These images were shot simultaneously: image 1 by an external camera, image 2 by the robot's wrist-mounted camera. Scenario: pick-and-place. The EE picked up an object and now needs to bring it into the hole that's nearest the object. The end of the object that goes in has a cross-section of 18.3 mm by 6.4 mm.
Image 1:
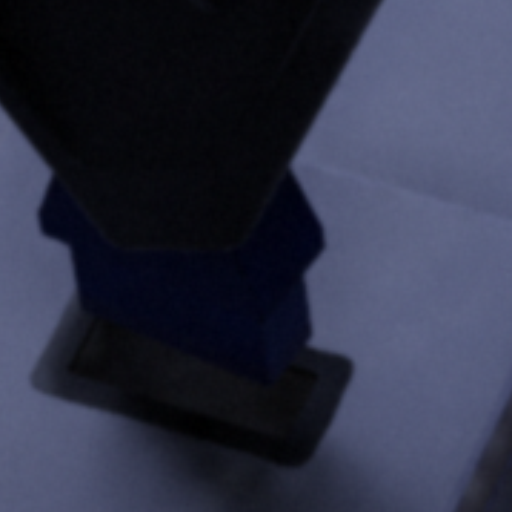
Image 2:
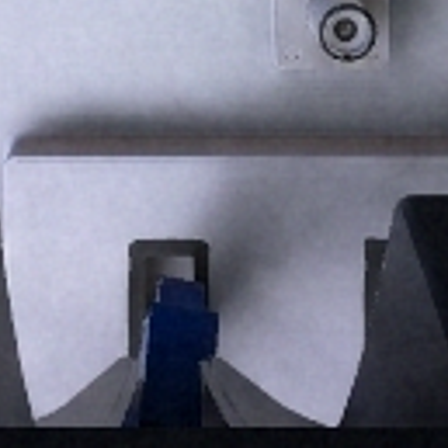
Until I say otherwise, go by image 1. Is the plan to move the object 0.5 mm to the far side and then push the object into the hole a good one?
No. Tilt the object's tail end 5° right and 3° to the near side, pivoting on its leading end. Turn it 10° counterclockwise, as seen from its tail end. Then make that move, and slide it straight in.

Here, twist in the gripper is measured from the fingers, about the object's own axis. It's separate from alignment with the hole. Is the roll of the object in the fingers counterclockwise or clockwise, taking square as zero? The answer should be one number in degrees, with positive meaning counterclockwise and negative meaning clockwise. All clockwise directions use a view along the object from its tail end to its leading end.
-10
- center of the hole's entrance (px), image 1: [192, 372]
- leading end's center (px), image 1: [196, 321]
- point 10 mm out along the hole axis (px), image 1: [189, 293]
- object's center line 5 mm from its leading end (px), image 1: [189, 279]
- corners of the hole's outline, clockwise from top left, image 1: [101, 305], [321, 373], [285, 441], [64, 372]
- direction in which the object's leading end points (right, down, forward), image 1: [0.07, 0.68, 0.73]
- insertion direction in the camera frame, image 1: [-0.01, 0.65, 0.76]
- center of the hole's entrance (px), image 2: [168, 319]
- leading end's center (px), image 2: [170, 338]
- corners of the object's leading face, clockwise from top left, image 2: [160, 275], [204, 283], [181, 400], [137, 392]
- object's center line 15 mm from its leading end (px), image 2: [170, 403]
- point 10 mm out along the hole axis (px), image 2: [168, 352]
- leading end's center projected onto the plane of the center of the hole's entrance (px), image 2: [170, 315]
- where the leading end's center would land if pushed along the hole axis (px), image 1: [198, 377]
